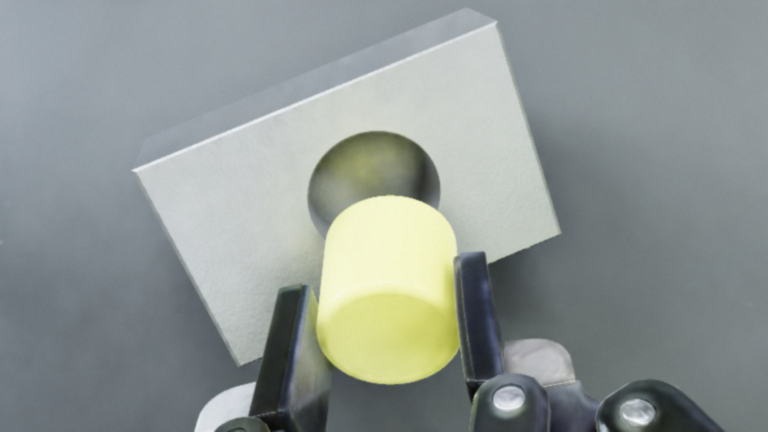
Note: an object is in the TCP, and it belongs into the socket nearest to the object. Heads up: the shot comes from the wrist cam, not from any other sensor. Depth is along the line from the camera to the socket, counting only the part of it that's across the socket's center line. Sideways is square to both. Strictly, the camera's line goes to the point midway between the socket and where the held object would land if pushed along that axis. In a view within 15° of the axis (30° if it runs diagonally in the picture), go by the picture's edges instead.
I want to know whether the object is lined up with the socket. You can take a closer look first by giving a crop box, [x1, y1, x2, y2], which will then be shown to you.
[210, 70, 560, 420]
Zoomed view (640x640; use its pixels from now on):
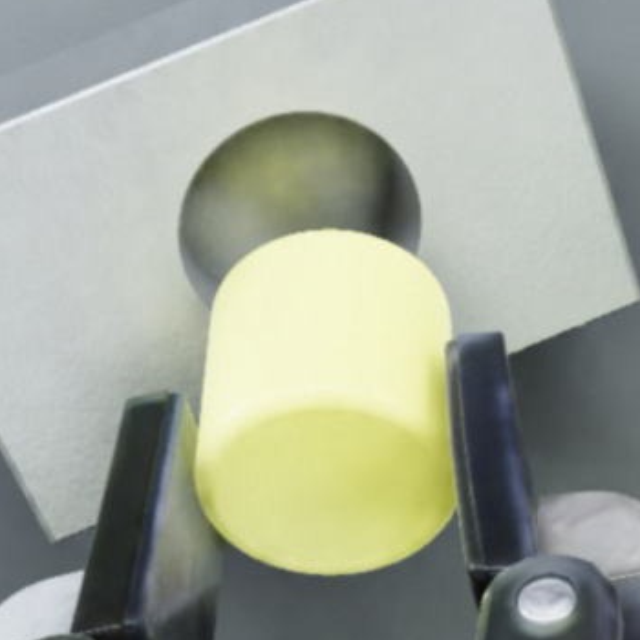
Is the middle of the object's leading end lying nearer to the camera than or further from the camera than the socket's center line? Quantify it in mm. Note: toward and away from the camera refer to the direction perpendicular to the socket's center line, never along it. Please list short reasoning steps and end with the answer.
Leading end at [330, 325], socket at [301, 230]
Gap along the axis ≈ 8.0 mm
Pushed straight in, it lands at [320, 301]
Its miss has a component of 72.8 px further from the camera
Scale that way ≈ 6.93 px/mm
Offset = 72.8 / 6.93 = 10.5 mm
Final answer: 10.5 mm further
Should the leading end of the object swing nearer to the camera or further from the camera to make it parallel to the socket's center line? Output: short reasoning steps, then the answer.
Leading end at [330, 325]
20 mm back along its center line: [329, 434]
If it were straight, that would be at [359, 394]
The difference has a component of 28.6 px further from the camera
At about 7.51 px/mm, that's 28.6 / 7.51 = 3.8 mm
Its tail end leans asin(3.8 / 20) = 11° that way, so its leading end points nearer to the camera
Final answer: further
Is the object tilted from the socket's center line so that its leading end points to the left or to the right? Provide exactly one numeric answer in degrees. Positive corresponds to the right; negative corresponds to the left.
+15
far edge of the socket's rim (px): [344, 332]
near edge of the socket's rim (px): [254, 121]
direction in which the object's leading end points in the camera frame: [0.02, -0.61, 0.80]
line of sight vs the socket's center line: 22 deg
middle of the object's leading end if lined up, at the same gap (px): [310, 252]
